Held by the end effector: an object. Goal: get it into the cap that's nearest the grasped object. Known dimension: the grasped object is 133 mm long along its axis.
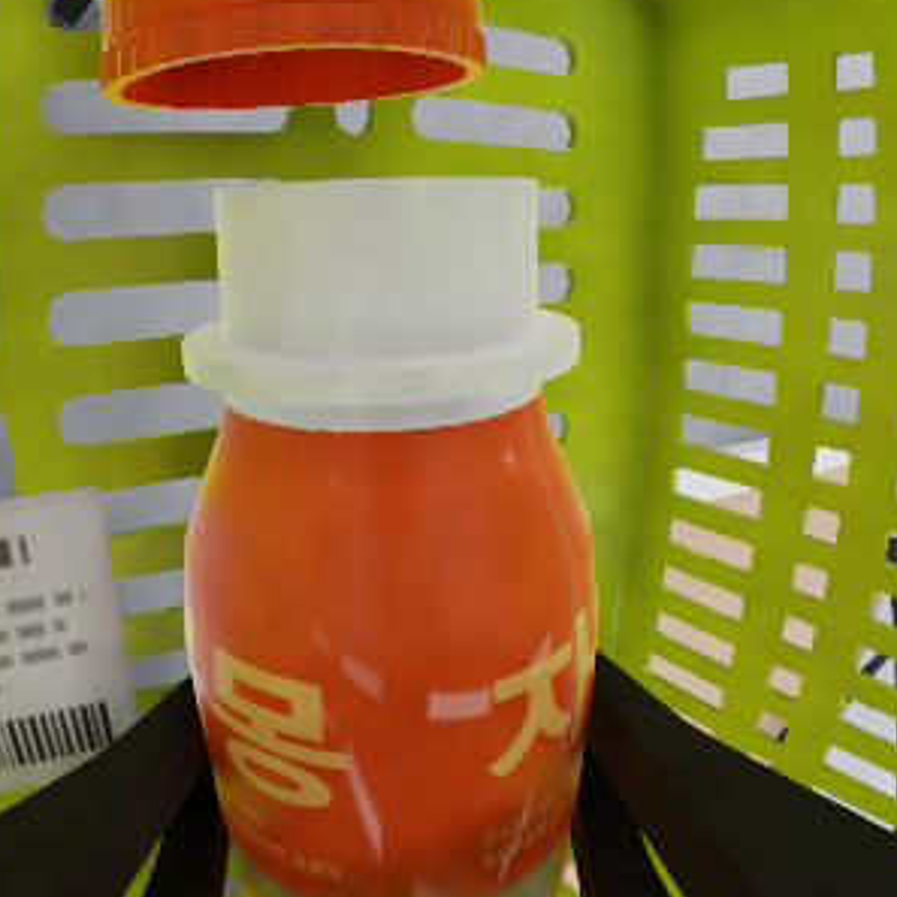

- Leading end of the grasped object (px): x=375, y=182
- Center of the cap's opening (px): x=294, y=83
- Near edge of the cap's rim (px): x=281, y=49
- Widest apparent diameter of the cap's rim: 348 px
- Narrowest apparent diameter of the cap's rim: 56 px
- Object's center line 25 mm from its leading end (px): x=383, y=408
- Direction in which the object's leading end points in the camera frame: [-0.03, -0.97, -0.25]
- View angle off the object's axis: 89 deg
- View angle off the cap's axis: 81 deg
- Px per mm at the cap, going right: 9.7
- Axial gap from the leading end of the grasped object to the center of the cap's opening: 10.9 mm
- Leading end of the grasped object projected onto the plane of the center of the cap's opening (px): x=371, y=82
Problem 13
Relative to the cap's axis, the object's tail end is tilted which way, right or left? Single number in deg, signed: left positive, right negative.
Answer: 1
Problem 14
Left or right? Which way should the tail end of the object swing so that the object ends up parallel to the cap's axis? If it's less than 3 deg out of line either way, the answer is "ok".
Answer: ok
